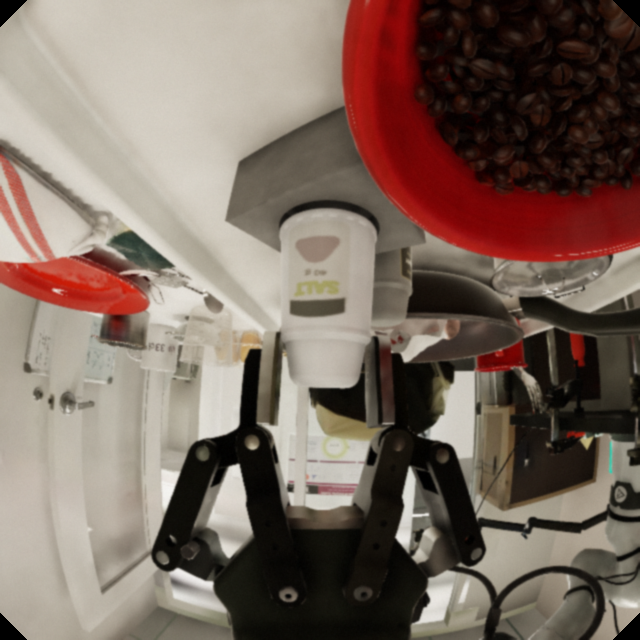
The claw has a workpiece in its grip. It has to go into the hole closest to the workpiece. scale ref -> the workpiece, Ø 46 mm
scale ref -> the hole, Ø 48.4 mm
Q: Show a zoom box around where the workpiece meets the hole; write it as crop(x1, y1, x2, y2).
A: crop(170, 140, 500, 470)
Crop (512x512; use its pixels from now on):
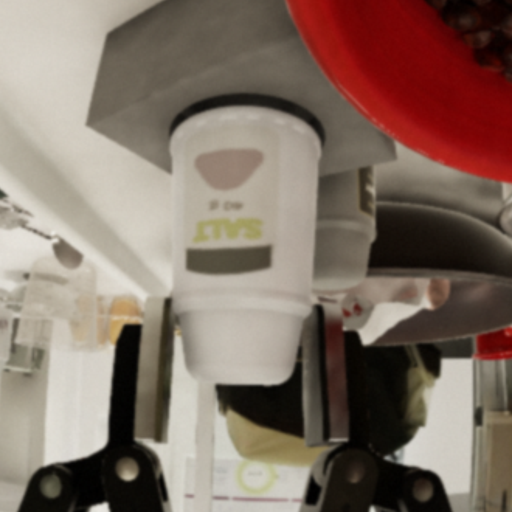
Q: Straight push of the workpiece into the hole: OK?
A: Yes. It's lined up and straight, so slide it straight in.
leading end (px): [245, 146]
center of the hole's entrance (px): [247, 139]
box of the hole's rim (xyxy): [169, 93, 324, 175]
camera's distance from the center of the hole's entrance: 14.6 cm
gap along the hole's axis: 2.7 mm
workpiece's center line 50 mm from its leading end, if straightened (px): [240, 307]
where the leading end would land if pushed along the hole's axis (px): [245, 139]
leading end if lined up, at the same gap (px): [246, 147]
